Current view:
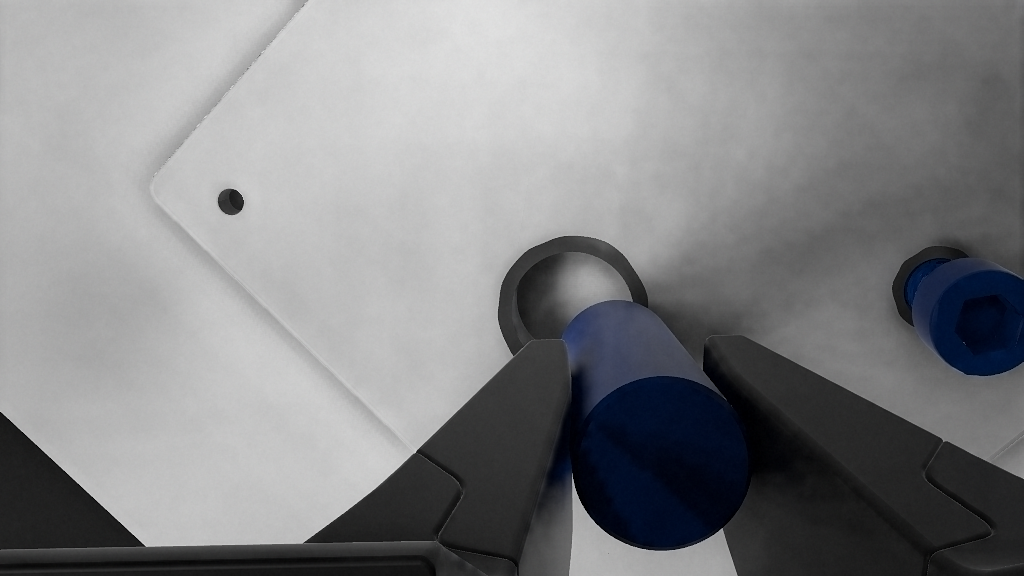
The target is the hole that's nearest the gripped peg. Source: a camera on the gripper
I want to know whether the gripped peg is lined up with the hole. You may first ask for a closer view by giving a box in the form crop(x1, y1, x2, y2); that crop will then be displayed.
crop(400, 66, 910, 576)
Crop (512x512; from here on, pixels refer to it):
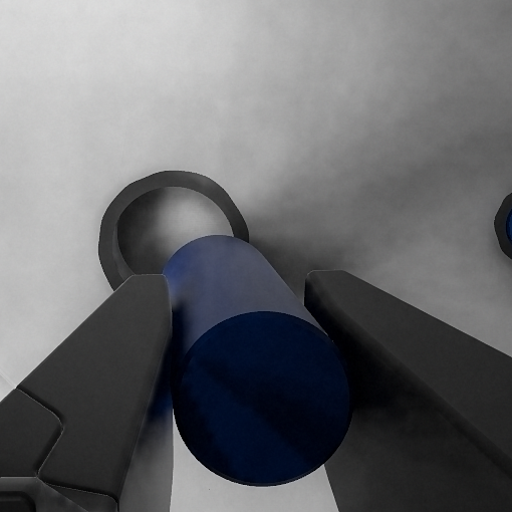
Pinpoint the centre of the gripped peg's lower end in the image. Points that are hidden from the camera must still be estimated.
[217, 292]
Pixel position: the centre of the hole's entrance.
[172, 246]
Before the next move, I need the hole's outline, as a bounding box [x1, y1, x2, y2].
[112, 187, 234, 305]
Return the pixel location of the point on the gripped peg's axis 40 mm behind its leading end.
[251, 373]
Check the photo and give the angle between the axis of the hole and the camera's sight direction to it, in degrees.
14°
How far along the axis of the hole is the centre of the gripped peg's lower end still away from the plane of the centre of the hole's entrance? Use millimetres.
Can't tell exactly from nearly end-on: about 0 to 12 mm. A look from the side would settle it.
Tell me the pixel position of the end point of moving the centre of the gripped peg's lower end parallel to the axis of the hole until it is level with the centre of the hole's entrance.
[217, 286]
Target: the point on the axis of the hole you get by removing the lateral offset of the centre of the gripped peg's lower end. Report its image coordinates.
[171, 251]
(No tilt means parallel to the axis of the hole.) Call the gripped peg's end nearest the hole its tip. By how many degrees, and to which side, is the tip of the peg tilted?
5° to the left
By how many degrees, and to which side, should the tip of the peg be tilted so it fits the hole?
5° to the right
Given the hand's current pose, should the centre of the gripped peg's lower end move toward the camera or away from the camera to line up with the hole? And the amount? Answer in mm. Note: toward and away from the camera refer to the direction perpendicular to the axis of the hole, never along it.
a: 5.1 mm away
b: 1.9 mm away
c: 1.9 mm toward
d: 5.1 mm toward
d
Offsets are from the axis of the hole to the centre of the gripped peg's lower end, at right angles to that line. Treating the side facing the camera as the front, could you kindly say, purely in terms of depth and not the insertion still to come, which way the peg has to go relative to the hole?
Toward the front
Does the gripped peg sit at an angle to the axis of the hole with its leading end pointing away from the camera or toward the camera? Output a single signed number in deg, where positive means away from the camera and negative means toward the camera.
6
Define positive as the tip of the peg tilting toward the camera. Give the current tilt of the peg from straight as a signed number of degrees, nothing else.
-6
